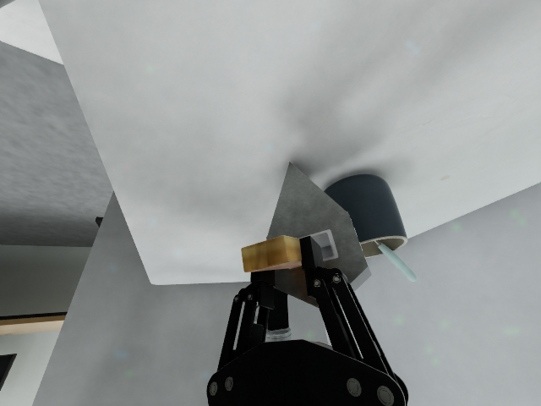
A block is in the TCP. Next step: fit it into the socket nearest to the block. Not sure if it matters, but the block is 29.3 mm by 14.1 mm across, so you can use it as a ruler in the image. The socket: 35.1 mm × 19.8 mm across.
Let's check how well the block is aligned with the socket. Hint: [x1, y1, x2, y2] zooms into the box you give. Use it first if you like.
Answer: [240, 180, 380, 320]
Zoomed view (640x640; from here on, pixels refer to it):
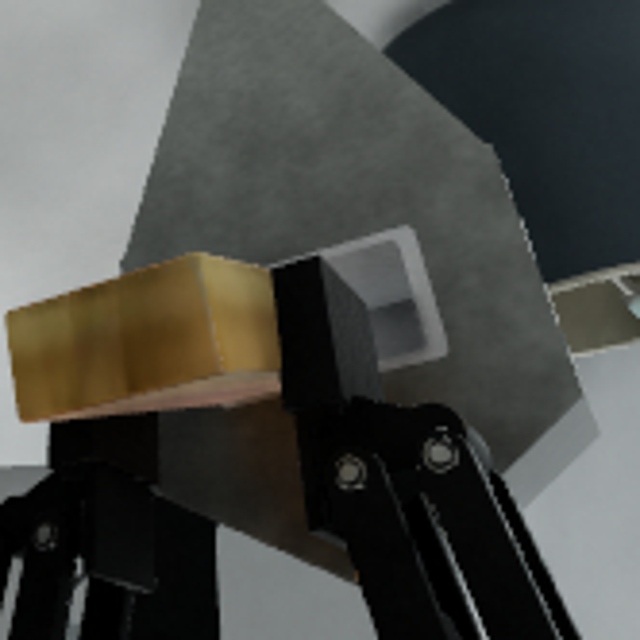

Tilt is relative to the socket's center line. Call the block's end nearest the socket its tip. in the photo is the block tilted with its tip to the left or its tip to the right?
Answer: right

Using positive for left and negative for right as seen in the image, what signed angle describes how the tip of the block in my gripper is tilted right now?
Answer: -3°

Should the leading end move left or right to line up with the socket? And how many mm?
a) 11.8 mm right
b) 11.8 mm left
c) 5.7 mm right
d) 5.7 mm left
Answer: c

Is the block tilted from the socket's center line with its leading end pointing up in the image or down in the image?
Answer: up

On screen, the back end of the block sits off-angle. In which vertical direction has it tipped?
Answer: Down

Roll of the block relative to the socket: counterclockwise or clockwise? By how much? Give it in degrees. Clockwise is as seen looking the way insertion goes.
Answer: 1° clockwise

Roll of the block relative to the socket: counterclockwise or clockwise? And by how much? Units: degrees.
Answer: 1° clockwise

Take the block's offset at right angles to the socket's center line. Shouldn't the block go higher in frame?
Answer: Yes

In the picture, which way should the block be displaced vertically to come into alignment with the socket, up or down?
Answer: Up
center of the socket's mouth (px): (315, 317)
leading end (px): (281, 346)
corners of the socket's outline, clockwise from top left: (217, 290), (397, 237), (428, 348), (234, 396)
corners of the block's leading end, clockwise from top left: (198, 326), (349, 284), (372, 368), (215, 405)
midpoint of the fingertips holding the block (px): (208, 326)
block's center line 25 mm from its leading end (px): (222, 344)
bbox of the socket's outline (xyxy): [217, 237, 428, 396]
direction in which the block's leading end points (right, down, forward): [0.49, 0.24, 0.84]
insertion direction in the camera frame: [0.46, 0.43, 0.78]
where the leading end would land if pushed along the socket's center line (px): (287, 350)
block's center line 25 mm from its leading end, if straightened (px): (226, 310)
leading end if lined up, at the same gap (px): (309, 312)
